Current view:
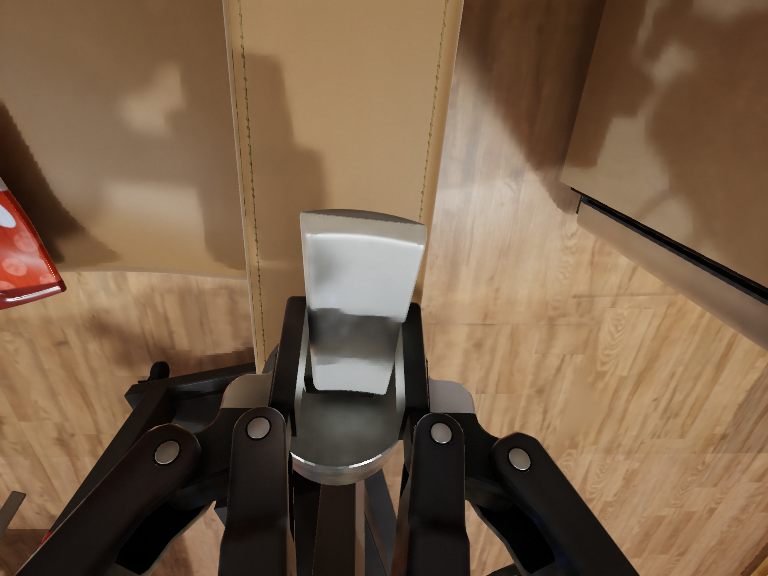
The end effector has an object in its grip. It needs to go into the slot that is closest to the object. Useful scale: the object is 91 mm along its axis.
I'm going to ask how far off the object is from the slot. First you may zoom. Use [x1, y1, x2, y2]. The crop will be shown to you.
[220, 240, 500, 520]
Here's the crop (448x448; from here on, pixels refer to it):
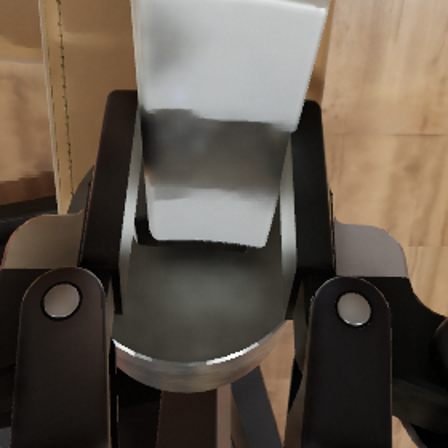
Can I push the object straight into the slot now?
Not yet. Tilt the object's tail end 4° closer to the camera, pivoting on its leading end. Move the object 4.3 mm left and 3.9 mm farther from the camera. Then slide it straight in.
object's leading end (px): (208, 230)
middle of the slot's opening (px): (192, 228)
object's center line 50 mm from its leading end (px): (218, 123)
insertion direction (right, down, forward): [-0.10, 0.56, 0.82]
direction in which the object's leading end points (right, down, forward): [-0.10, 0.62, 0.78]
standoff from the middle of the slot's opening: 9.1 mm
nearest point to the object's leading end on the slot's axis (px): (193, 216)
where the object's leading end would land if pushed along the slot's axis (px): (207, 242)
